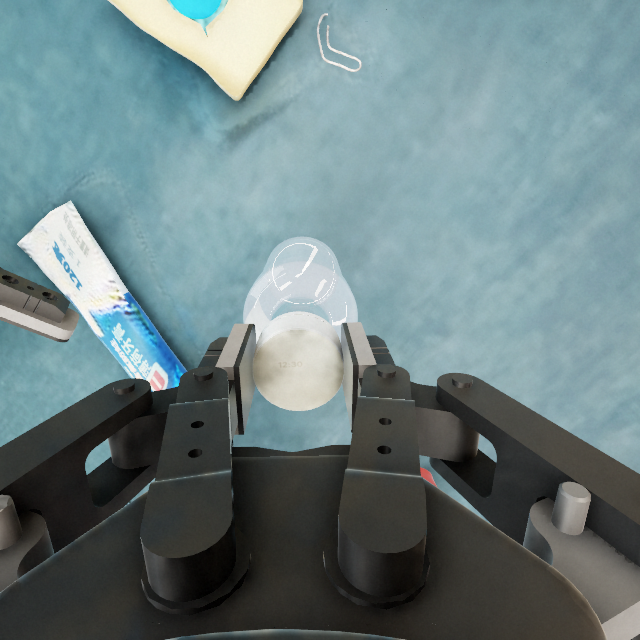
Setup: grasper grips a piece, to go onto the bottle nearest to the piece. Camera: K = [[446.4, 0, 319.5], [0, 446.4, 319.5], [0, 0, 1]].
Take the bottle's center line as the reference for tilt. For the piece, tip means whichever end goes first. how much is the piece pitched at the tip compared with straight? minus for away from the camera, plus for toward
+5°
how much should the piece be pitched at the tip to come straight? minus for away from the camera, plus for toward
-5°
